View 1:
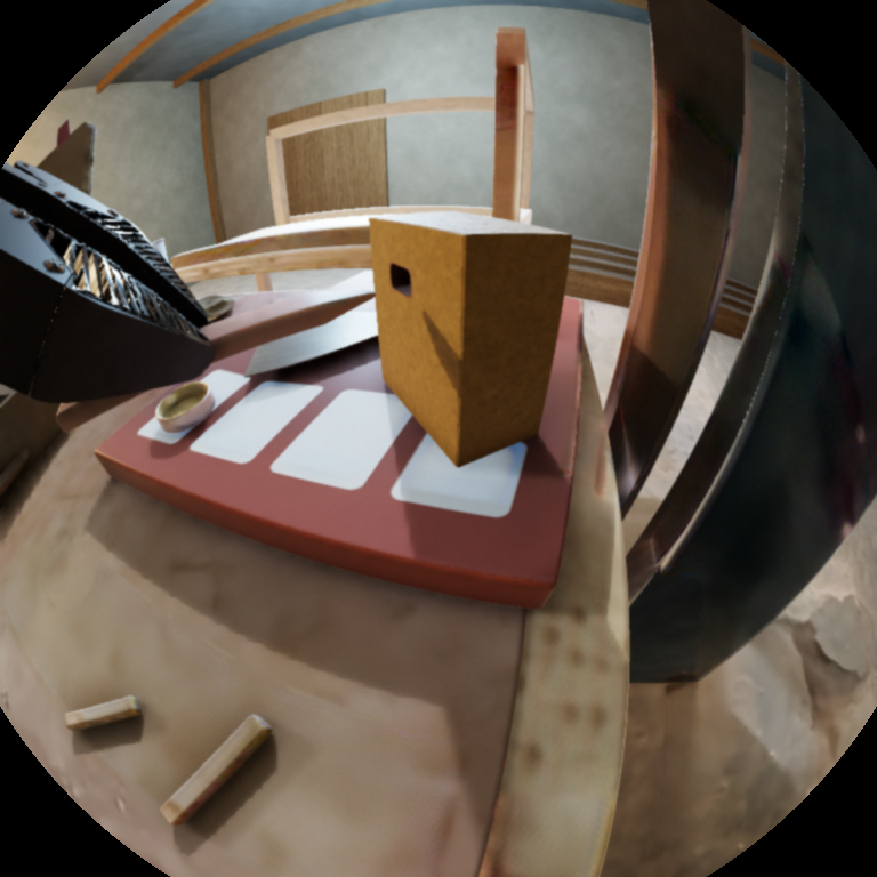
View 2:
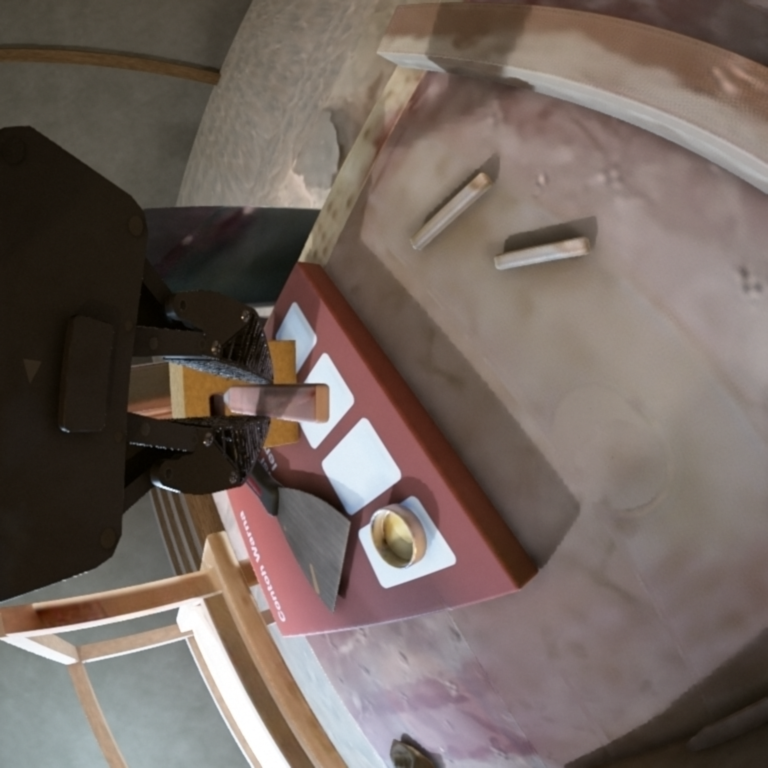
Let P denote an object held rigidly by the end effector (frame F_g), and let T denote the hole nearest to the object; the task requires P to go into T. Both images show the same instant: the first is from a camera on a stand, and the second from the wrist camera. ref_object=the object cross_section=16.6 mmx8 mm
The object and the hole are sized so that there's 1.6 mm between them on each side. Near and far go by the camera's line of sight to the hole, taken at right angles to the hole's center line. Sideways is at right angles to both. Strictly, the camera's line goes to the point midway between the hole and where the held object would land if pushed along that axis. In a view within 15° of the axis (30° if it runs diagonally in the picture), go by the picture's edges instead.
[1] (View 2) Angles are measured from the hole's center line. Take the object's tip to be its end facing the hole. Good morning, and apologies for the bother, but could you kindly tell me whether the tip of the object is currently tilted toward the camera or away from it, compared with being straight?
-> Away
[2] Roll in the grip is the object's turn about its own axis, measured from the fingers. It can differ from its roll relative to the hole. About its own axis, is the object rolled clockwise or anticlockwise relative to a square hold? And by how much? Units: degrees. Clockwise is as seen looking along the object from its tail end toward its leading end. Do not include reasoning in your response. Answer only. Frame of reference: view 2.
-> 4° anticlockwise
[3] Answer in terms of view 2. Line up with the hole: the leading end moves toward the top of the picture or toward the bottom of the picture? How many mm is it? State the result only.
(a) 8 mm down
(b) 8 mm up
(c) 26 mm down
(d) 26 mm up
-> a
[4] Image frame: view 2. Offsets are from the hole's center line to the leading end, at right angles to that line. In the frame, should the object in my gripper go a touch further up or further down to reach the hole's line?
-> down
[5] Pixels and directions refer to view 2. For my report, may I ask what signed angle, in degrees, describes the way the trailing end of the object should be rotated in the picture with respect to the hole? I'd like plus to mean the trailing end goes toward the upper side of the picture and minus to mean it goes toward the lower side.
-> -4°
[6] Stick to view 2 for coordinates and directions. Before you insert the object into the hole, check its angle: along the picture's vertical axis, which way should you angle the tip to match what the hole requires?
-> Up
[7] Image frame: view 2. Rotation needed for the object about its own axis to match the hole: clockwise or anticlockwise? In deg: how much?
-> 5° anticlockwise
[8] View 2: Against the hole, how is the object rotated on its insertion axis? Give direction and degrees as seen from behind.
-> Clockwise 5°
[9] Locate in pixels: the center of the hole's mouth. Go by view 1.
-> x=400, y=279
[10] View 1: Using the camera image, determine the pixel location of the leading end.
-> x=374, y=293
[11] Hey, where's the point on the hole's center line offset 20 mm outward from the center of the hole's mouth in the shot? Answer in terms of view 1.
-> x=352, y=288
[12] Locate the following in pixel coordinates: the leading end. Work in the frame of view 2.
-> x=224, y=397
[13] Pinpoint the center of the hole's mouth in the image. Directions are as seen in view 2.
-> x=217, y=408
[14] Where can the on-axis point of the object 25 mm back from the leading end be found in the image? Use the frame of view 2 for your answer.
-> x=237, y=398
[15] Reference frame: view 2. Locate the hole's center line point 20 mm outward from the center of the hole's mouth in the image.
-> x=226, y=412
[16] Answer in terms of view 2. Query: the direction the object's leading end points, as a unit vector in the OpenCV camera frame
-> [-0.67, 0.01, 0.74]
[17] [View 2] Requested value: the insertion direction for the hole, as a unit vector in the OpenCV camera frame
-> [-0.67, -0.08, 0.74]
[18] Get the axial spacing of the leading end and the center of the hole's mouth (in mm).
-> 14
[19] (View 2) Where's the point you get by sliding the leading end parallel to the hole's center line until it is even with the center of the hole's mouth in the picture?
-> x=217, y=395
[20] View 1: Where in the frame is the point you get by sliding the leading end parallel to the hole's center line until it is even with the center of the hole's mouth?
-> x=409, y=286
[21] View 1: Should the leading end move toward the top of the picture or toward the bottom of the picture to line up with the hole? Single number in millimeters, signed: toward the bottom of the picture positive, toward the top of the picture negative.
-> -3
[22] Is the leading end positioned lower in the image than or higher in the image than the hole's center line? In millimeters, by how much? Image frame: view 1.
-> 3 mm lower
